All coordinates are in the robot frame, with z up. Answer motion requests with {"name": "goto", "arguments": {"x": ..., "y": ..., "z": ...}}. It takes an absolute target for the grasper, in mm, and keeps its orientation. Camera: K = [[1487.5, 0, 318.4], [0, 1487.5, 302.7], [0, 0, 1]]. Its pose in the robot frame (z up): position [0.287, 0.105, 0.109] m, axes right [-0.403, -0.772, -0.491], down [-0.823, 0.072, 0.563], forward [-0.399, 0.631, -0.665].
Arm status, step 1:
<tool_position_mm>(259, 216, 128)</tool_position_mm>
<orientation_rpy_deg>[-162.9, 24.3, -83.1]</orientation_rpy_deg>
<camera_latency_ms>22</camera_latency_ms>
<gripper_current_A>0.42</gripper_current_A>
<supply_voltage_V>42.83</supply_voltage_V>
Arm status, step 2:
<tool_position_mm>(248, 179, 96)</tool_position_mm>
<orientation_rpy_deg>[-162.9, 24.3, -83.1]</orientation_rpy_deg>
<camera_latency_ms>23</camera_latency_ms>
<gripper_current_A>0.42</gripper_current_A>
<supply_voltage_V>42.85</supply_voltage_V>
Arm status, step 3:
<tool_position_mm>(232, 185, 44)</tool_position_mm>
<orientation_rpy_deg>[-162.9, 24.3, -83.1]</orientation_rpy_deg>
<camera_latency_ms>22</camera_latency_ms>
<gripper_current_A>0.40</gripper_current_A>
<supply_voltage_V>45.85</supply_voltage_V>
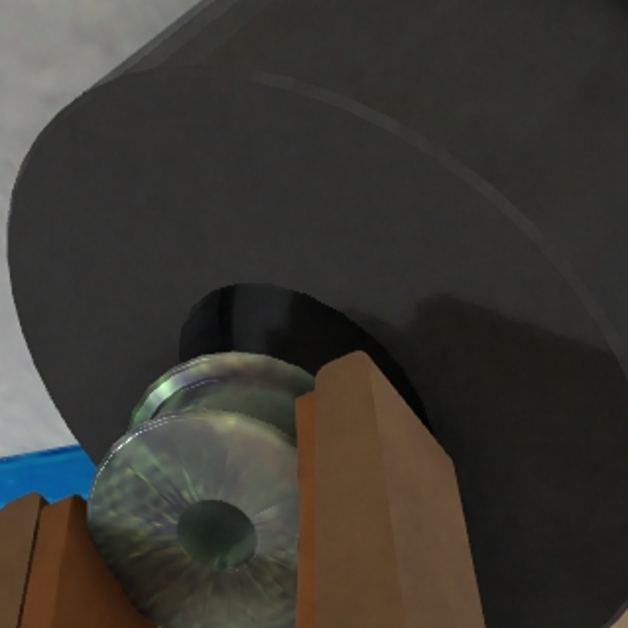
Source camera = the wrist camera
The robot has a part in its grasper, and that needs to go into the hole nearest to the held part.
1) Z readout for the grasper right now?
44 mm
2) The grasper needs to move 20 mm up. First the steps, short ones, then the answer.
Now at (232, 185, 44)
Move by (0, 0, 20)
x: 232 + 0 = 232
y: 185 + 0 = 185
z: 44 + 20 = 64
Final answer: {"name": "goto", "arguments": {"x": 232, "y": 185, "z": 64}}
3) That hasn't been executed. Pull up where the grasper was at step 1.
(259, 216, 128)
